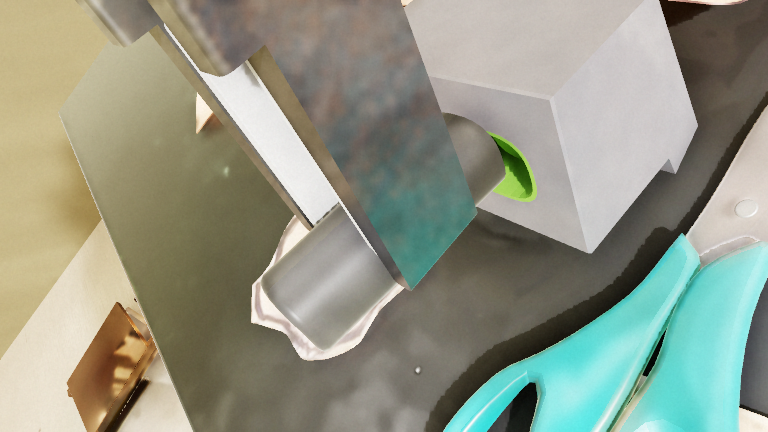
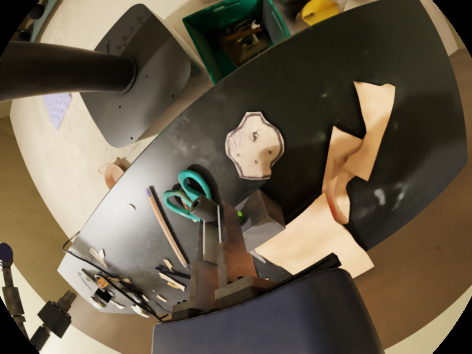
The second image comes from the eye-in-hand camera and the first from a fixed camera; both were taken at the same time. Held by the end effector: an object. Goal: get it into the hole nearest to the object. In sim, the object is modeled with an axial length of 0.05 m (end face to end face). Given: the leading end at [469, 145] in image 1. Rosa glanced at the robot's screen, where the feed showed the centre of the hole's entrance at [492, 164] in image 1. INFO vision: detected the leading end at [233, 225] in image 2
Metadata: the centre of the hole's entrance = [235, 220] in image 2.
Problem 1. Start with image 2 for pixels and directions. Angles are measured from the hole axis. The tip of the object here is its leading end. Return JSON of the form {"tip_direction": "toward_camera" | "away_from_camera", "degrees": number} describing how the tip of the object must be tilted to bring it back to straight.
{"tip_direction": "toward_camera", "degrees": 2}
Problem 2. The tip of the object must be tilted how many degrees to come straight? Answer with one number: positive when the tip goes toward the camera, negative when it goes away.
+2°
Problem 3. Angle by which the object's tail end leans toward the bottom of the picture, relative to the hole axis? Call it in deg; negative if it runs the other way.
1
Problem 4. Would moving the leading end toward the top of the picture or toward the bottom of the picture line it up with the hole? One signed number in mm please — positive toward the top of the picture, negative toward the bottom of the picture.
5
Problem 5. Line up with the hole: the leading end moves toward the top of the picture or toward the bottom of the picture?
Up
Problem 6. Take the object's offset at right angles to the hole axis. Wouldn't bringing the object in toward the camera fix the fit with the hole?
No
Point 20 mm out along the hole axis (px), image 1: [432, 228]
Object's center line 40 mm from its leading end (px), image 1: [327, 282]
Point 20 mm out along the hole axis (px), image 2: [221, 212]
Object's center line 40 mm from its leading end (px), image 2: [203, 208]
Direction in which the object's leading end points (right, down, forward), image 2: [0.67, 0.54, 0.51]
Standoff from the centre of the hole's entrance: 4 mm
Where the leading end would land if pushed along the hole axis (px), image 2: [236, 227]
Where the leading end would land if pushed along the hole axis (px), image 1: [481, 133]
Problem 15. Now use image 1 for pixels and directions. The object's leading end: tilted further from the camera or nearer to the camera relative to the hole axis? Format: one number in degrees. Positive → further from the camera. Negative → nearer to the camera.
1
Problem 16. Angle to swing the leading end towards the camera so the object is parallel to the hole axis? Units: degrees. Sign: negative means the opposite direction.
1
